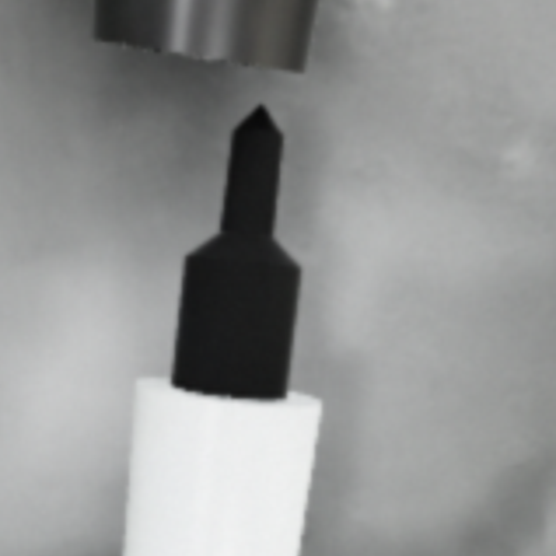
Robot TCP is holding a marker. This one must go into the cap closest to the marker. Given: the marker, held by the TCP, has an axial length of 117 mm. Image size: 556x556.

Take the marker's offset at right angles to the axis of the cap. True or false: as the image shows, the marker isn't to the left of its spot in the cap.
True
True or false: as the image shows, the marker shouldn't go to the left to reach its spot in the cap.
False
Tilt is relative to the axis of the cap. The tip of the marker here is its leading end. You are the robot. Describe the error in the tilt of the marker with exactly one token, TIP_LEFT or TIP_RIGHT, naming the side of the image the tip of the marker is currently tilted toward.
TIP_LEFT
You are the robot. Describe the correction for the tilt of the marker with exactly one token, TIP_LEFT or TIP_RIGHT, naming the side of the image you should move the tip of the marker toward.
TIP_RIGHT
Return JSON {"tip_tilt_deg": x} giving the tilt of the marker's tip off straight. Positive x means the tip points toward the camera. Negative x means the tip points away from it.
{"tip_tilt_deg": -10}
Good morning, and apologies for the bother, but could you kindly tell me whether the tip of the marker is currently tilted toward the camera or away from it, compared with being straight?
Away
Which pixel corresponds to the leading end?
(261, 102)
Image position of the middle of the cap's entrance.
(199, 57)
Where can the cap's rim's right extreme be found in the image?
(270, 68)
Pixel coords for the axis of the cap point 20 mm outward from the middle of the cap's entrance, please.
(168, 336)
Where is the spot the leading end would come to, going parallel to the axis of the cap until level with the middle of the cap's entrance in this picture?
(266, 68)
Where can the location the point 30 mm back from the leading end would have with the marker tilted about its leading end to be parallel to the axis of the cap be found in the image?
(207, 479)
